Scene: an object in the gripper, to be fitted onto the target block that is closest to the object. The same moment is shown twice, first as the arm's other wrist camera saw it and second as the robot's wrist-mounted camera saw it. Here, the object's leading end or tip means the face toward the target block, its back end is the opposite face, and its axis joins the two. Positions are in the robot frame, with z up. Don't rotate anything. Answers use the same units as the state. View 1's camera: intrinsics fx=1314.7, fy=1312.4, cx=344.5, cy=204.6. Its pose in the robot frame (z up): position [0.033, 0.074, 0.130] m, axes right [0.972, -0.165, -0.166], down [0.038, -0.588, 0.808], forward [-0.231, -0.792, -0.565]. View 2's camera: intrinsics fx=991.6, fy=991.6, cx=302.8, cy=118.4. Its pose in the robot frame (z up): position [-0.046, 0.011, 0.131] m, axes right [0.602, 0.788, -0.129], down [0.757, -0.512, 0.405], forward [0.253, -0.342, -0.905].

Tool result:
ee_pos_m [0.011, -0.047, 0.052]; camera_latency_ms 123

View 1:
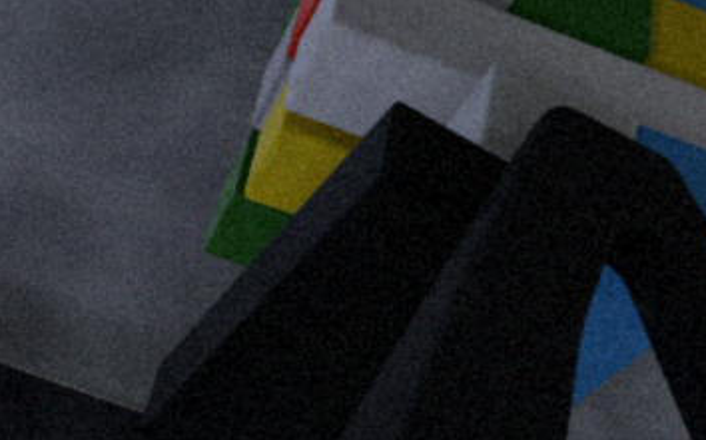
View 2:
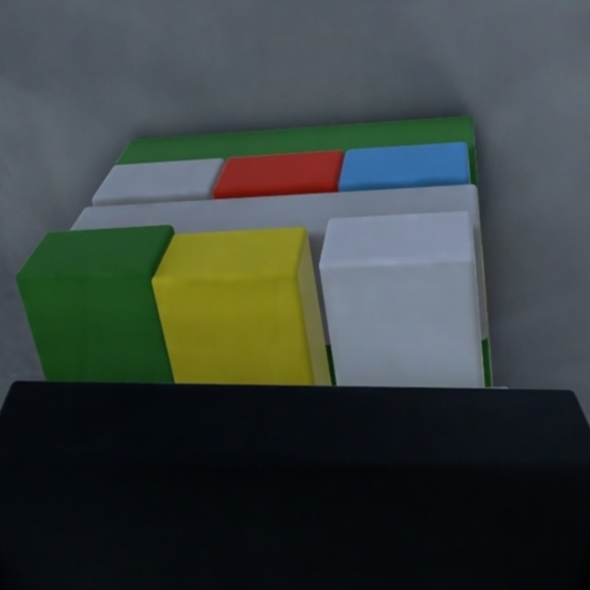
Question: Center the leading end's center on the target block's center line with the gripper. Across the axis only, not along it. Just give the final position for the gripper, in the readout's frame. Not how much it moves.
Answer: [0.006, -0.054, 0.052]

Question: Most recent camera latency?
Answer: 123 ms
